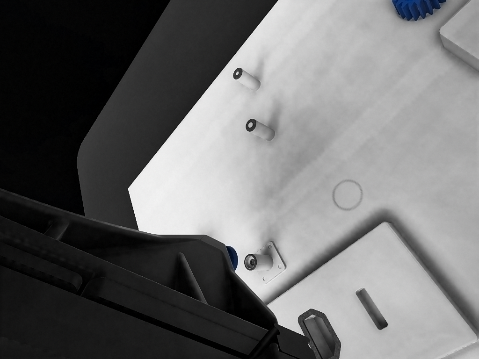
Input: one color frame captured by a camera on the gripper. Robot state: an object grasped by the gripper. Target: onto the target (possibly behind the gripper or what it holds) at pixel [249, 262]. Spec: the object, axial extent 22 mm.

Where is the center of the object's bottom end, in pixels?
(227, 260)

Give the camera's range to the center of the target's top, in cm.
17.3 cm

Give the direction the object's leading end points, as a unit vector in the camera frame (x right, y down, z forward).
[0.66, 0.21, 0.72]

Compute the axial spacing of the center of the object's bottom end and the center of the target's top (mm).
11.9

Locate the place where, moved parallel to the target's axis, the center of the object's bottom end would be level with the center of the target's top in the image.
(243, 261)

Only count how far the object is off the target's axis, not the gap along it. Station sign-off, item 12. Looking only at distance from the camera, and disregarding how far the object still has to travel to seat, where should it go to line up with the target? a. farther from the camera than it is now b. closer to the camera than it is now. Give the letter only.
b

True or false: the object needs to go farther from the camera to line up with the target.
False

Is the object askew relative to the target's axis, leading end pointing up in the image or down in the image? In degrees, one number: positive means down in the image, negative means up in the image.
+1

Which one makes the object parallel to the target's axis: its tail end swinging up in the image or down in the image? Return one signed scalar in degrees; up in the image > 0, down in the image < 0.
-1

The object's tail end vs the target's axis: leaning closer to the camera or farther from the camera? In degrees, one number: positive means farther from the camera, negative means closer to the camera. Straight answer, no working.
0
